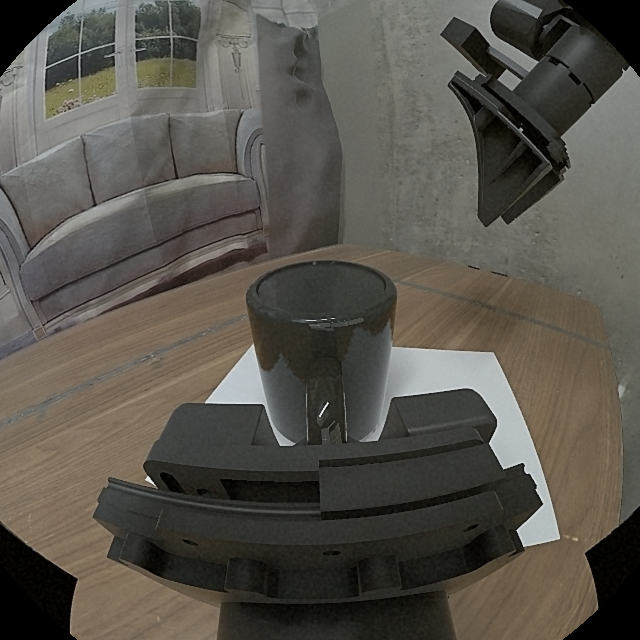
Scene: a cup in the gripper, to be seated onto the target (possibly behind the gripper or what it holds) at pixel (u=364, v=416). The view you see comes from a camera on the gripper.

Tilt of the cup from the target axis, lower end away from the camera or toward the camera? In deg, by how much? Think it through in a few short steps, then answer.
If it were straight, the cup would be seen about 47° from end-on
It's seen about 42° from end-on
Its top leans 47 - 42 = 5° toward the camera, so its lower end points away from the camera
=> Away, 5°

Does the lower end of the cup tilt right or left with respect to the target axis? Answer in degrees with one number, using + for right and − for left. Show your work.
Lower end at x=325, y=403
50 mm back along its center line: x=323, y=355
If it were straight, that would be at x=322, y=352
The difference has a component of 1.4 px right
At about 1.42 px/mm, that's 1.4 / 1.42 = 1.0 mm
Its top leans asin(1.0 / 50) = 1° that way, so its lower end points left
=> -1

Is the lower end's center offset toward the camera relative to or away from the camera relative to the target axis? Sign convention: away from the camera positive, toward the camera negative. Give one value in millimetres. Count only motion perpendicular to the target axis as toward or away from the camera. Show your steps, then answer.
Lower end at x=325, y=403, target at x=364, y=416
Gap along the axis ≈ 5.7 mm
Pushed straight on, it lands at x=325, y=408
Its miss has a component of 7.8 px away from the camera
Scale that way ≈ 0.87 px/mm
Offset = 7.8 / 0.87 = 9.0 mm
=> 9.0
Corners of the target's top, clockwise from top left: x=259, y=336, x=493, y=352, x=560, y=539, x=144, y=480
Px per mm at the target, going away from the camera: 0.9
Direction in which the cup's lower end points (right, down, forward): [0.04, 0.86, 0.50]
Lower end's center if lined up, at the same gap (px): x=364, y=411
